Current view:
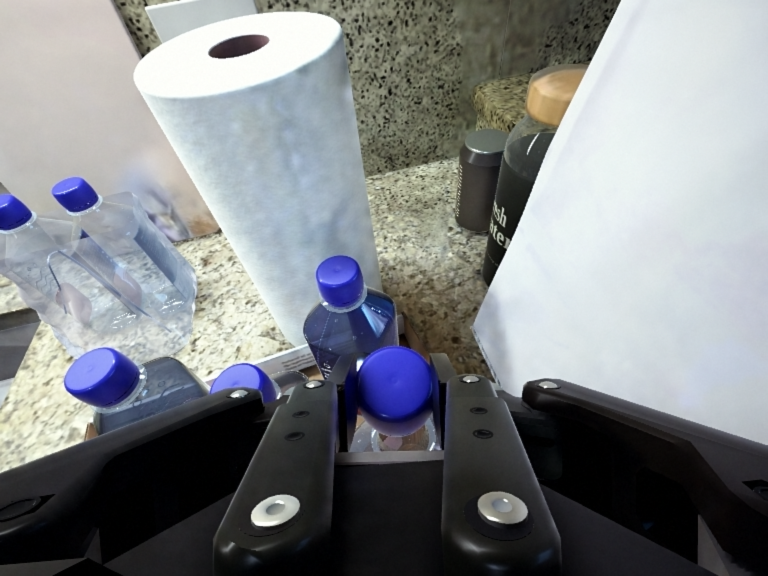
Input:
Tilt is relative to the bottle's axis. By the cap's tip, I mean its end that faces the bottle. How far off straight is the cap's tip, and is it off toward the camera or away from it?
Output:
3.8°, away from the camera
